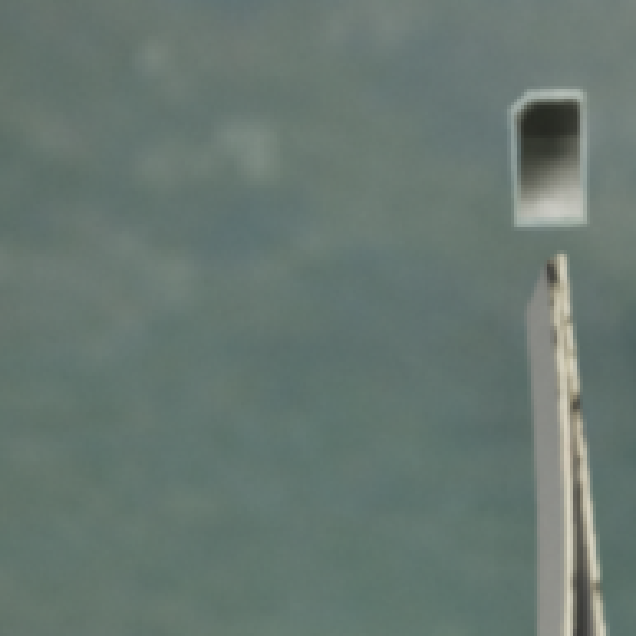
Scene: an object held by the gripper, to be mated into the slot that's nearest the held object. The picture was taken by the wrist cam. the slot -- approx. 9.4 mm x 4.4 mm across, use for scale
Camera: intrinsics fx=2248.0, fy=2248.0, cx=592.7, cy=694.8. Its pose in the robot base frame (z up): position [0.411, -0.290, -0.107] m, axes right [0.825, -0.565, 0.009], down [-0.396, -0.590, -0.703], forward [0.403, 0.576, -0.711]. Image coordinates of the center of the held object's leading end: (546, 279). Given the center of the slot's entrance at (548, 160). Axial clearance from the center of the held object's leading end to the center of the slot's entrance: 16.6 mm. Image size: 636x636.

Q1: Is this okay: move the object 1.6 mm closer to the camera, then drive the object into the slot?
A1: Not yet. That move goes the wrong way. Tilt the object's rear end 21° closer to the camera, pivoting on its leading end. Twist it 15° counterclockwise, as seen from its rear end. Move the object 1.6 mm farther from the camera. Then push it straight in.
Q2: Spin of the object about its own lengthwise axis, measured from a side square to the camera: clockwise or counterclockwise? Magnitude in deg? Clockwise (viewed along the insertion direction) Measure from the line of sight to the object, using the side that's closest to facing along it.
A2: Clockwise, 14°
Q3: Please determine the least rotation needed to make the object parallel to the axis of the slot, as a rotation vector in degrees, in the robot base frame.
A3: [-18, 12, -1]
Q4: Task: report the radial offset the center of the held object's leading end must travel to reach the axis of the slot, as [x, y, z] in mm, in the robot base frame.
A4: [0.2, -0.1, -1.6]
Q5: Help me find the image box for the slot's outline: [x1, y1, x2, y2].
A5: [515, 98, 581, 218]
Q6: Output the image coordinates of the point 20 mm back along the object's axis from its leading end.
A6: (555, 561)
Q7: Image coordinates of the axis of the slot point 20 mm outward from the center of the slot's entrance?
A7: (549, 333)
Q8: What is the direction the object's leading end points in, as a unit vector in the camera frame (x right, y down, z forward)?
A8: [-0.04, -0.92, 0.40]
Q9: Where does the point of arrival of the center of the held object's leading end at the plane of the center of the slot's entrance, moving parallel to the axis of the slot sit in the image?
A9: (546, 139)
